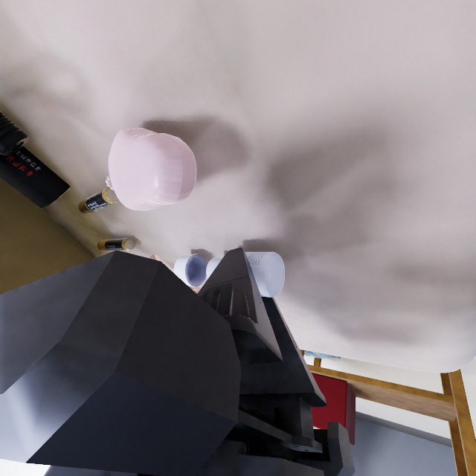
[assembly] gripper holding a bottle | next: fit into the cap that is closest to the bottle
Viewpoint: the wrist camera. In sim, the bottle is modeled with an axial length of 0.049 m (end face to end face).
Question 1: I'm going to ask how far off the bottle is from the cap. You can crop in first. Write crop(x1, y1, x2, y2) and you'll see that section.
crop(150, 200, 310, 360)
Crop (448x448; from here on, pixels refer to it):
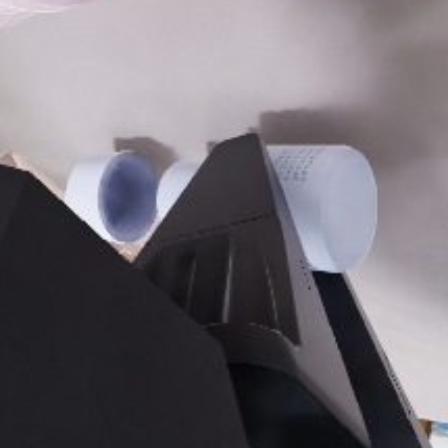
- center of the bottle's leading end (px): (183, 197)
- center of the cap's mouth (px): (130, 196)
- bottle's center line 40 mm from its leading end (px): (319, 206)
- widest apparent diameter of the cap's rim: 79 px
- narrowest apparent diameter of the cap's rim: 53 px
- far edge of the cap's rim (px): (155, 197)
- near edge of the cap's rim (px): (102, 196)
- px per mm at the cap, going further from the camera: 2.5
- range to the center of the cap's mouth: 18.2 cm
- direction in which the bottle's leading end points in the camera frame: [-0.80, 0.03, 0.59]
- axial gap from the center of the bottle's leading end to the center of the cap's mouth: 17.8 mm
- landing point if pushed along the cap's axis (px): (130, 196)

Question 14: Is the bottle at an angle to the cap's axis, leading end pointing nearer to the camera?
no

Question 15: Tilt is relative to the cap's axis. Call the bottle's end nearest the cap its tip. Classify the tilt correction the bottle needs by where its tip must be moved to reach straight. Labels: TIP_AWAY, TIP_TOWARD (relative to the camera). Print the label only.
TIP_TOWARD

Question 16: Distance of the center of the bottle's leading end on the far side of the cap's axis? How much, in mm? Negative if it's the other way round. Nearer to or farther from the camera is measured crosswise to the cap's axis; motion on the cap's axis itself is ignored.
0.1

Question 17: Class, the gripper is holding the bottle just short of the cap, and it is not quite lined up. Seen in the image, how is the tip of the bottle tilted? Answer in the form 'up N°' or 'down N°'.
up 2°

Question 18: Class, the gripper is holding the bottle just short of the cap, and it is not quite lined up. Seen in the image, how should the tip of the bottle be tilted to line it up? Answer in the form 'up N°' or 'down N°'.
down 2°

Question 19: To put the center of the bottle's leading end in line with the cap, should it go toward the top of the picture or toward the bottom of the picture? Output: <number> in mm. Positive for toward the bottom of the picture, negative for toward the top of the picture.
0.0
